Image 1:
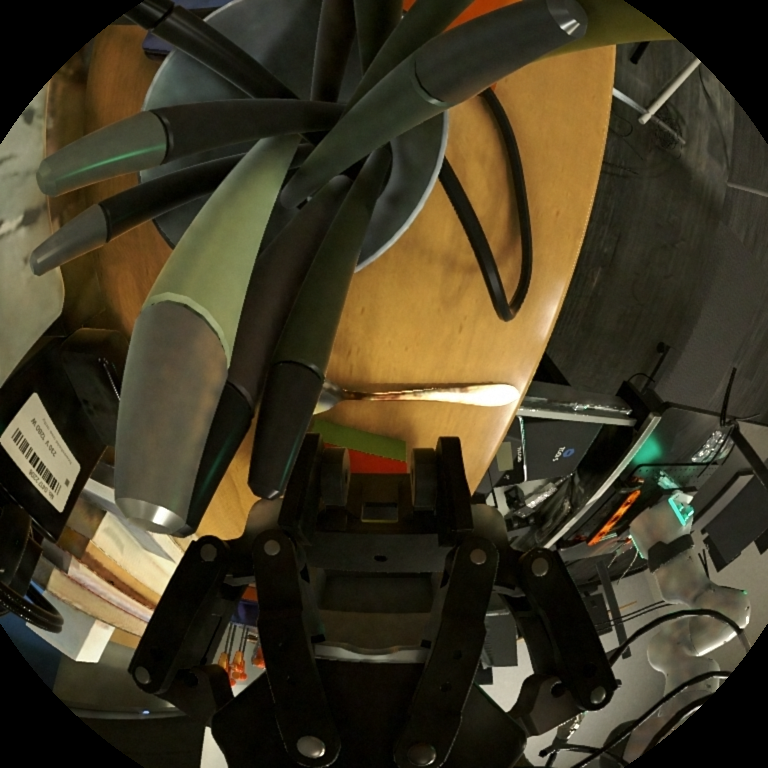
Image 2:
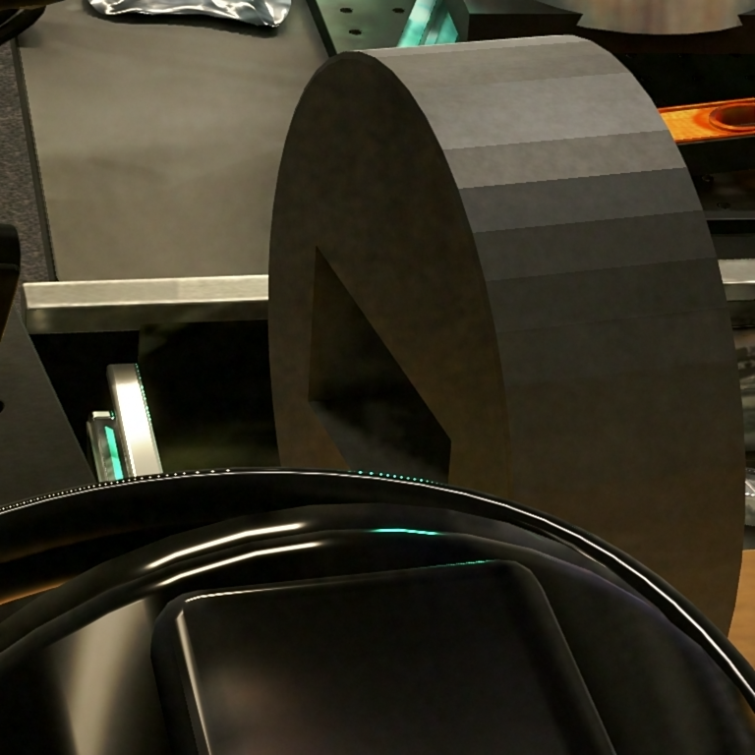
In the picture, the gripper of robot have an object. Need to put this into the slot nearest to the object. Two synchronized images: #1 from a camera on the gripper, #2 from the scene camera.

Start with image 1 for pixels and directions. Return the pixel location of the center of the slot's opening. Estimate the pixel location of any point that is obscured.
(377, 587)

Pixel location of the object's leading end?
(381, 542)

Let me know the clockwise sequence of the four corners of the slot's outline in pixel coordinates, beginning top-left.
(318, 559), (437, 561), (441, 612), (312, 609)

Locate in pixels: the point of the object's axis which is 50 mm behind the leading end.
(379, 466)

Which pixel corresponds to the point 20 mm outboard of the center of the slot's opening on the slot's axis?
(376, 577)

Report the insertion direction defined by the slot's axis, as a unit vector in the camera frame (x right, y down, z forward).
[0.01, 0.82, 0.58]

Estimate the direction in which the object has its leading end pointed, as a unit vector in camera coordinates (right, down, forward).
[0.01, 0.90, 0.45]

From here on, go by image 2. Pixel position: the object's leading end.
(71, 467)

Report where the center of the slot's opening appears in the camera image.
(374, 417)

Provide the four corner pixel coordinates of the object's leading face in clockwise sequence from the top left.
(10, 294), (111, 496), (137, 657), (37, 443)

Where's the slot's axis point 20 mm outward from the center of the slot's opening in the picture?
(273, 430)

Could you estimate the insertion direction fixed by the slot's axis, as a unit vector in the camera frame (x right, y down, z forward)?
[0.94, -0.11, 0.31]

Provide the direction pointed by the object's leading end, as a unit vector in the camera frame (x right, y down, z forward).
[0.94, -0.25, 0.24]

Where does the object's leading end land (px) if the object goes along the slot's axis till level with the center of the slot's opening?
(367, 431)

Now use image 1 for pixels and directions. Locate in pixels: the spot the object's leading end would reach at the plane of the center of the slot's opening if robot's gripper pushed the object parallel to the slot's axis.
(382, 580)

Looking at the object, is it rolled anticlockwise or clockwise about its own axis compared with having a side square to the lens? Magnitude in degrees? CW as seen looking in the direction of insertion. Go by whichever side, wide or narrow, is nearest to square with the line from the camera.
clockwise, 3 degrees

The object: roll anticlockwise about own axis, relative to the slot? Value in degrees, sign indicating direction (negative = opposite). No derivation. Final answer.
0

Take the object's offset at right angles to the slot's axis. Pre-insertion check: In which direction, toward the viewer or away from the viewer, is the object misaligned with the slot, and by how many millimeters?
Away from the viewer, 5 mm

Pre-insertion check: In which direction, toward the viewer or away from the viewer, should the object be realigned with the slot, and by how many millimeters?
Toward the viewer, 5 mm

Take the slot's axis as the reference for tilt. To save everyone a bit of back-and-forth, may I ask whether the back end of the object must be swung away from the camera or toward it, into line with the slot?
Toward

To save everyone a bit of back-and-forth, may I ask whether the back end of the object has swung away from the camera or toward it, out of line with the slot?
Away
